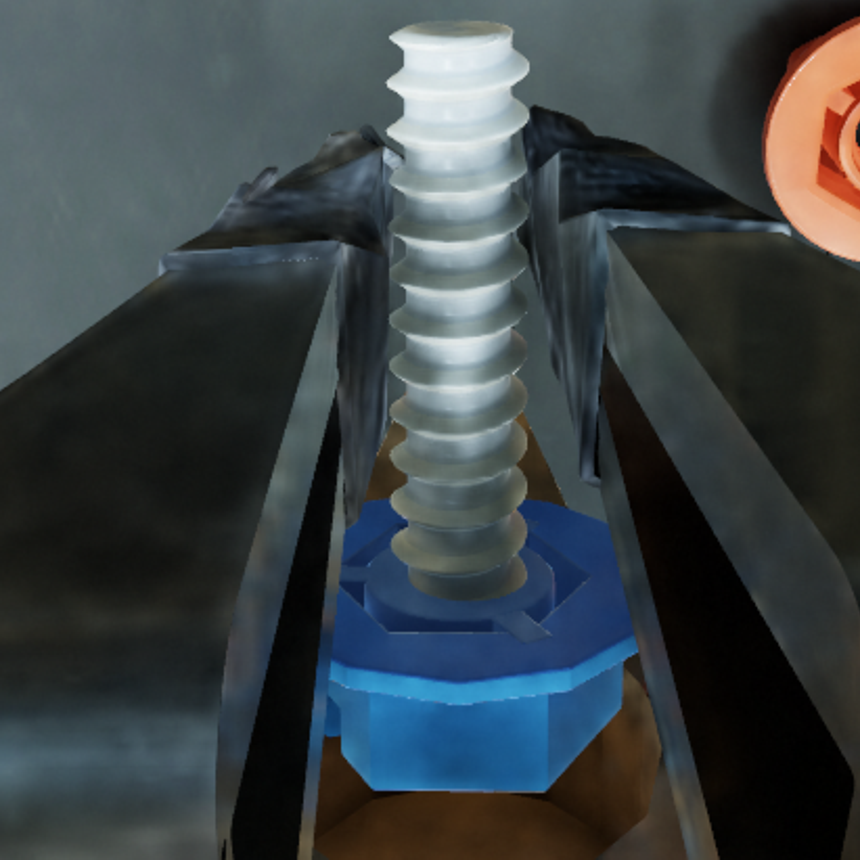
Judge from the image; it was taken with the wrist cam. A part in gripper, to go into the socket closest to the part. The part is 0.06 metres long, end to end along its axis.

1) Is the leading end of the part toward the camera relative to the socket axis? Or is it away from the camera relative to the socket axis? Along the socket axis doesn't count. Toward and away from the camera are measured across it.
Toward
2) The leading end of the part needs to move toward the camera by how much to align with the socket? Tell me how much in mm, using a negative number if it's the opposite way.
-1.6
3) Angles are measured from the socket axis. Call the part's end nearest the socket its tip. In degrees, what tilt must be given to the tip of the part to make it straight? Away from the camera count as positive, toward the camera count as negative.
+10°
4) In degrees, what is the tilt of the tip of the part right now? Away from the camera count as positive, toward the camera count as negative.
-10°
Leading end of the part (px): [459, 713]
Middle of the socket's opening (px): [461, 736]
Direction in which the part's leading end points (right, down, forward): [0.01, 0.98, 0.18]
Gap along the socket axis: 3.9 mm
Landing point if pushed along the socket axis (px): [459, 749]
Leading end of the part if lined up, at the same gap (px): [461, 700]
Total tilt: 10°
